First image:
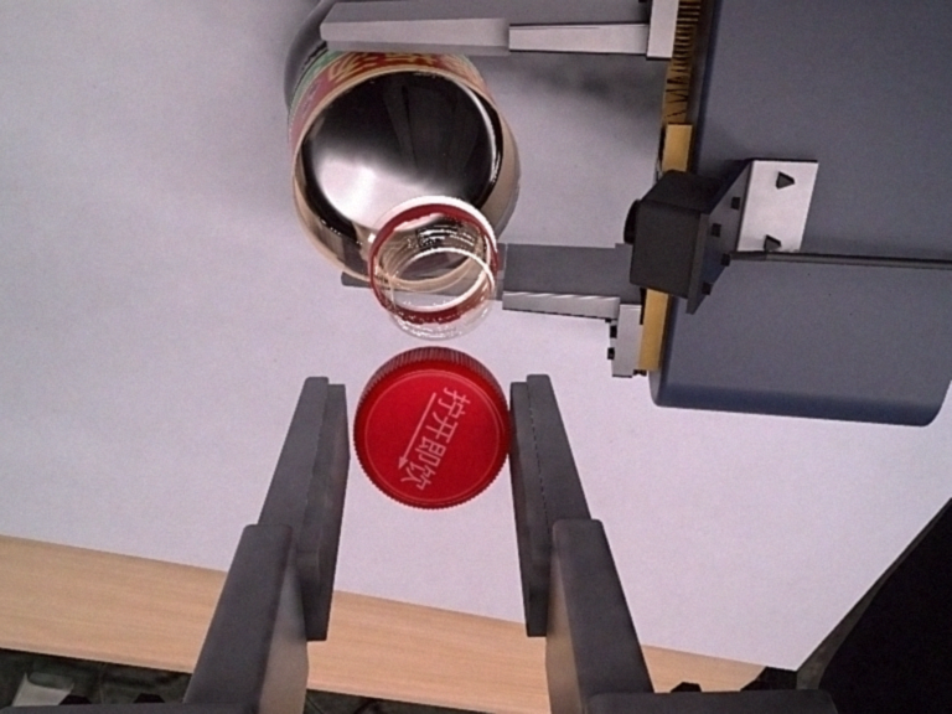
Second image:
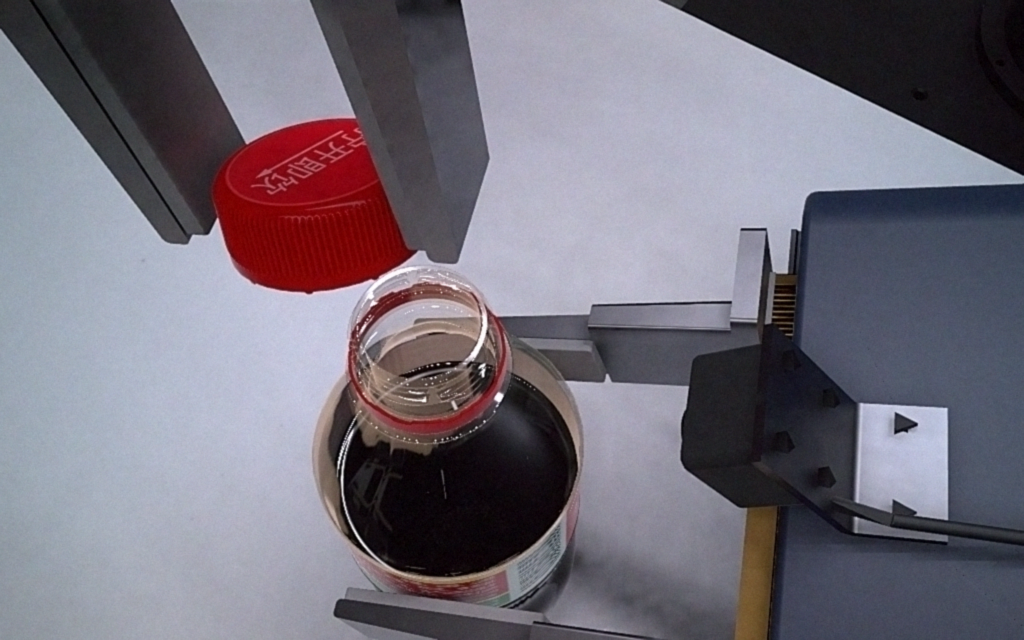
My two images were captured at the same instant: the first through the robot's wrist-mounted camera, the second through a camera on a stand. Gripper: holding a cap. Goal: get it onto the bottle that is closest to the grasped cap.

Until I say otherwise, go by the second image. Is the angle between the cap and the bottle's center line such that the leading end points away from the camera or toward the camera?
Toward

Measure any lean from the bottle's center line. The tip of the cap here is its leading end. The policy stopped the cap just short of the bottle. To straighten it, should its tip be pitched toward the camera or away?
Its tip should be pitched away from the camera.

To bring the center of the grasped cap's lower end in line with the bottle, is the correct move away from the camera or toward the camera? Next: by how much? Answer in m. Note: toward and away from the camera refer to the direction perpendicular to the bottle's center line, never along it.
Away, 0.0019 m
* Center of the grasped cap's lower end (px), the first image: (433, 419)
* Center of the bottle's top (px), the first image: (442, 295)
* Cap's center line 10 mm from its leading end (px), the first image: (432, 434)
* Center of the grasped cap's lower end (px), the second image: (333, 236)
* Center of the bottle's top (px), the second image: (419, 323)
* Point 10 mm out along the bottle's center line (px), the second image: (413, 295)
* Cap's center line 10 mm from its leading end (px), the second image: (318, 175)
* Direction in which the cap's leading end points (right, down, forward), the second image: [0.09, 0.80, 0.60]
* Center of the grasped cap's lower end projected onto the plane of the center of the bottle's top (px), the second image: (370, 346)
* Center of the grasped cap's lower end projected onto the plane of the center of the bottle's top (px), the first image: (409, 322)
